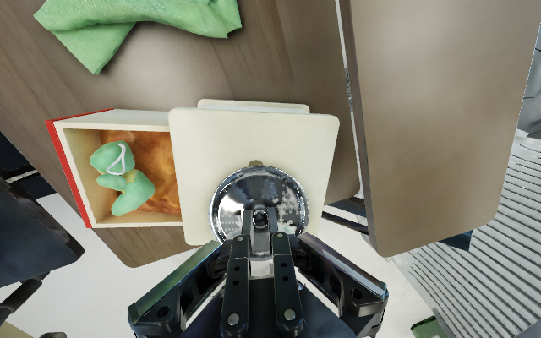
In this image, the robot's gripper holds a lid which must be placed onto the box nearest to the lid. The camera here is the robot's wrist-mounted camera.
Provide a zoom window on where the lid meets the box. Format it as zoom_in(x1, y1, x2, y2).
zoom_in(120, 50, 400, 330)
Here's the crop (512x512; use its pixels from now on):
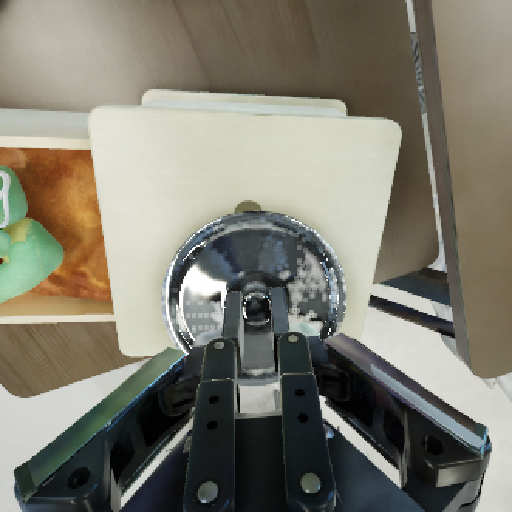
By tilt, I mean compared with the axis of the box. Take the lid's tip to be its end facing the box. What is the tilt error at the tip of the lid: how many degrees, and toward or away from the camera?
14° away from the camera
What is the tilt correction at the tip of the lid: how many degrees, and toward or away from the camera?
14° toward the camera
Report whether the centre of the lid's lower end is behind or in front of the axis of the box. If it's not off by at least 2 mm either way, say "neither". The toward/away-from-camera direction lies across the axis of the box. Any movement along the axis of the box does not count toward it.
Behind
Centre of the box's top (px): [248, 251]
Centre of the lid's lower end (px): [256, 300]
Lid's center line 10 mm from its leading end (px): [256, 308]
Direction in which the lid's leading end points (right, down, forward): [-0.09, -0.17, 0.98]
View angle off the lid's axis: 23°
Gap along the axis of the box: 0.0145 m
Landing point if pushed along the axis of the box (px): [254, 285]
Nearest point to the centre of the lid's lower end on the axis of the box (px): [250, 265]
